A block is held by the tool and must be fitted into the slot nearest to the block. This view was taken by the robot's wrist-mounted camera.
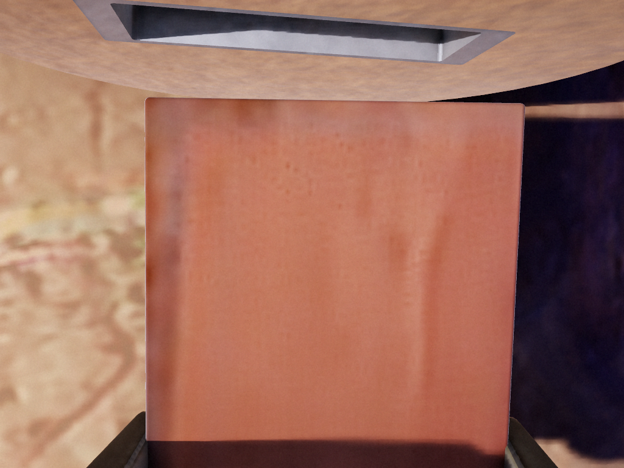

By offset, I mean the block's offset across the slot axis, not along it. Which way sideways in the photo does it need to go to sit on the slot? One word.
left
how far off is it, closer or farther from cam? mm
closer, 3.4 mm
